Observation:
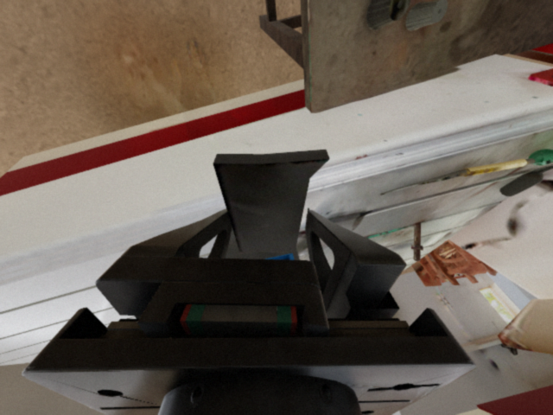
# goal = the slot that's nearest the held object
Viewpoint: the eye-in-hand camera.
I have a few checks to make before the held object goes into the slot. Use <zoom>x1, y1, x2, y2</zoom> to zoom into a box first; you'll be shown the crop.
<zoom>160, 140, 360, 340</zoom>
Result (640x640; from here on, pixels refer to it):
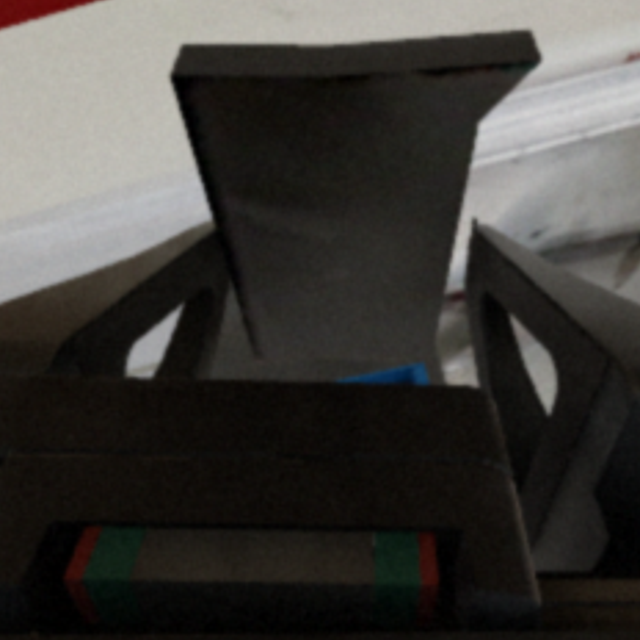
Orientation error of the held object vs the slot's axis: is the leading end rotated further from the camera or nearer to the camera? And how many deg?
4 degrees nearer
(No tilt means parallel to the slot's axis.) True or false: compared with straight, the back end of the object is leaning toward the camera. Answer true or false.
false
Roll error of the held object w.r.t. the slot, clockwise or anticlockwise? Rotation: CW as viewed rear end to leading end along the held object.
Clockwise
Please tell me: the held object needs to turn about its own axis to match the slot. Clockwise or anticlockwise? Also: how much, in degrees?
11 degrees anticlockwise
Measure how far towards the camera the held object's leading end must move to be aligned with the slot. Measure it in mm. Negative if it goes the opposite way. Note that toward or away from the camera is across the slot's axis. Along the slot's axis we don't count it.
-8.0
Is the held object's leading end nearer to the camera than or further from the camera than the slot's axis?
Nearer
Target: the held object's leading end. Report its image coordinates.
(344, 346)
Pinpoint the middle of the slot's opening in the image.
(348, 399)
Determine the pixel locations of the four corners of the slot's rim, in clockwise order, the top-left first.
(274, 396), (413, 367), (422, 402), (278, 434)
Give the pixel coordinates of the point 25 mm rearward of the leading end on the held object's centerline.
(337, 299)
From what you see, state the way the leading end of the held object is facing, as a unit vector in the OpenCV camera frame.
[0.03, 0.67, 0.74]
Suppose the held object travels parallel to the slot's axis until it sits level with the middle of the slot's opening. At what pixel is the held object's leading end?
(355, 418)
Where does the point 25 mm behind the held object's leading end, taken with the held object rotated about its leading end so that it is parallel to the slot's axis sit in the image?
(337, 306)
